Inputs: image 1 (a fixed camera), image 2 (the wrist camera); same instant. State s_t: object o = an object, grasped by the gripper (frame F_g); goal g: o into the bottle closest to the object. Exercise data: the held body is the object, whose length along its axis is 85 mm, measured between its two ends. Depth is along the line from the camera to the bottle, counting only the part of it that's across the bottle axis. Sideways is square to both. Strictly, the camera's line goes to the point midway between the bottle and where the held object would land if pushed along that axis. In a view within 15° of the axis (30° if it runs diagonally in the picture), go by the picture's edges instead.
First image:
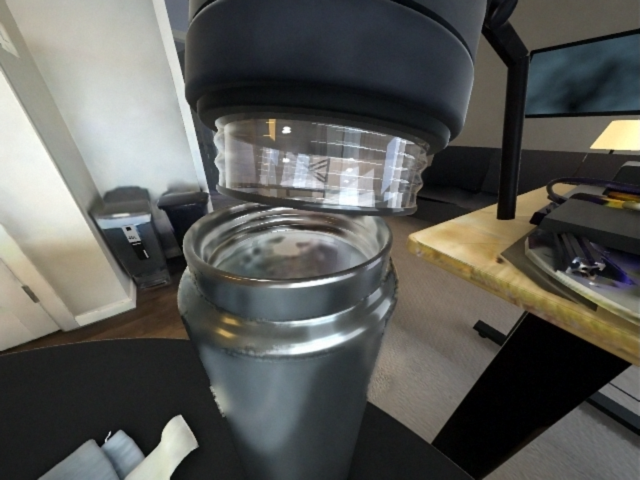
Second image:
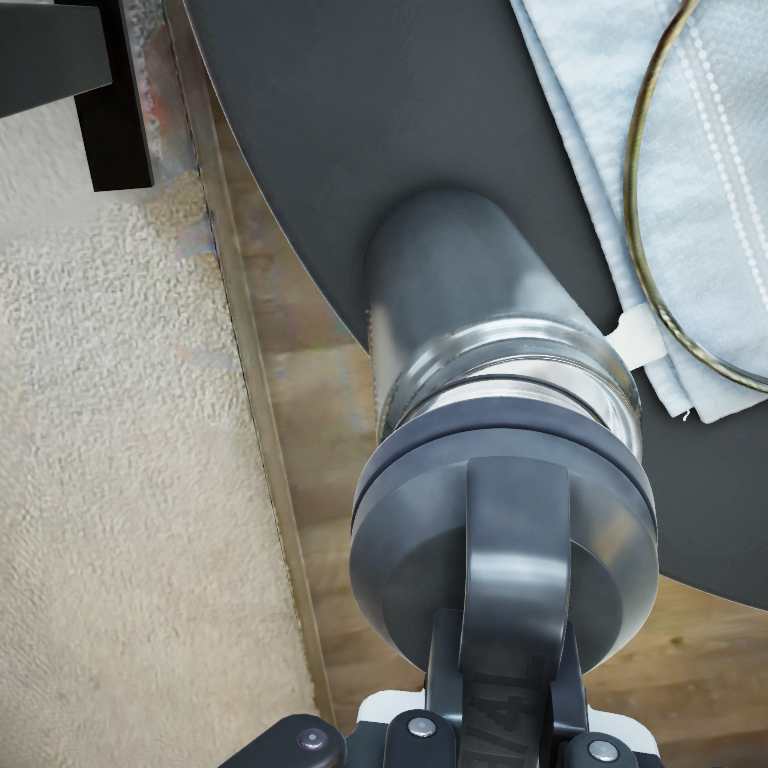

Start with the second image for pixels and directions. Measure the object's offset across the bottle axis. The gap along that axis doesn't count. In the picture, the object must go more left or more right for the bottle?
More right

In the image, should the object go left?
No

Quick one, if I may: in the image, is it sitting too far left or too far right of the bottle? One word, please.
left

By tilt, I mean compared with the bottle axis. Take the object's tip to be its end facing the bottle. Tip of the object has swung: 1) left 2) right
2

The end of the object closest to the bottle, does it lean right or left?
It leans right.

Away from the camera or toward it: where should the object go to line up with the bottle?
Away from it

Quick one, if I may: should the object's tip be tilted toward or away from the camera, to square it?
Away

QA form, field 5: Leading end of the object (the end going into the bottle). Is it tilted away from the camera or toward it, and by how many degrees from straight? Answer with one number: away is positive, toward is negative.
-2.9°

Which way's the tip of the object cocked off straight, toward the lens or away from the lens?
Toward
